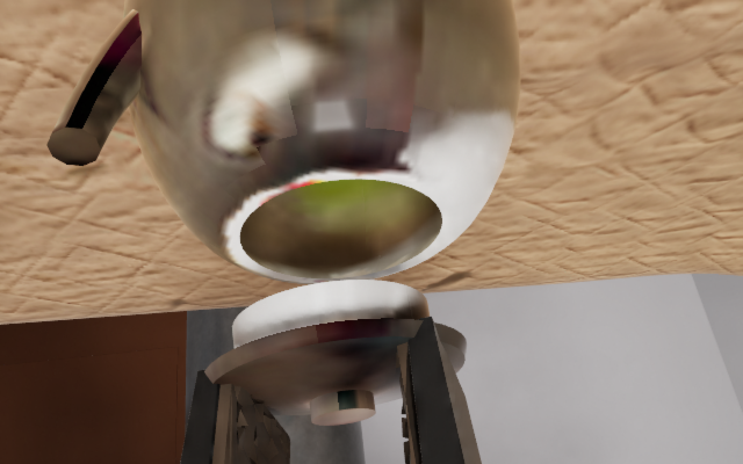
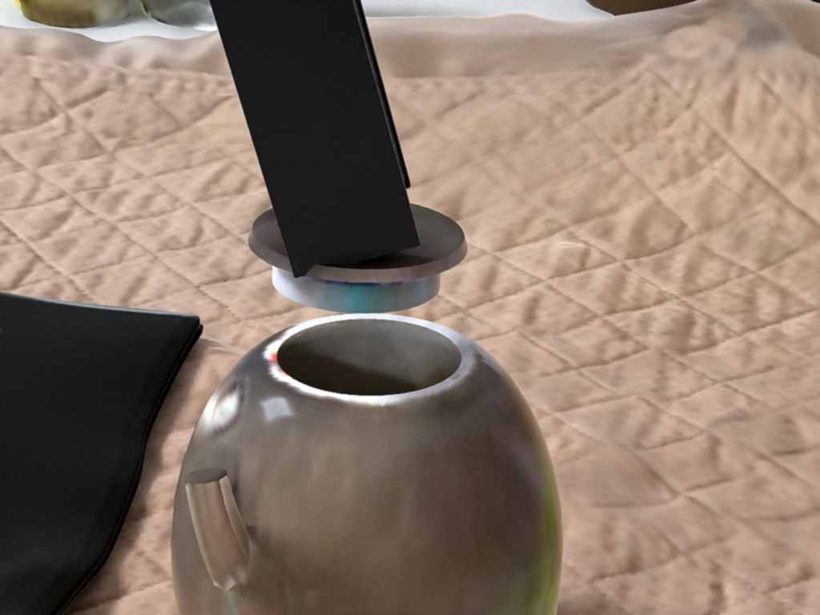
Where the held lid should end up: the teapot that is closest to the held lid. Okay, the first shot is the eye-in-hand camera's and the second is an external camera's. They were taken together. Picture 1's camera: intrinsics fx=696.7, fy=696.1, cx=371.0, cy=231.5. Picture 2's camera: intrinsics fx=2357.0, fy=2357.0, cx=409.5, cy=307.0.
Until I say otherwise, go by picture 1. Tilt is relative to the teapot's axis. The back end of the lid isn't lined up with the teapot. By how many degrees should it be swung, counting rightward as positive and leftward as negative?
-2°
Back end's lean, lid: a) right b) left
a
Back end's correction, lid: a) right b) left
b
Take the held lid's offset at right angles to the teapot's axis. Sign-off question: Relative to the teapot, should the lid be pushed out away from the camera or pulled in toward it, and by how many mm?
Out away from the camera, 2.1 mm
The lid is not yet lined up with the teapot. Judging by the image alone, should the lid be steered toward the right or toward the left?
Toward the right
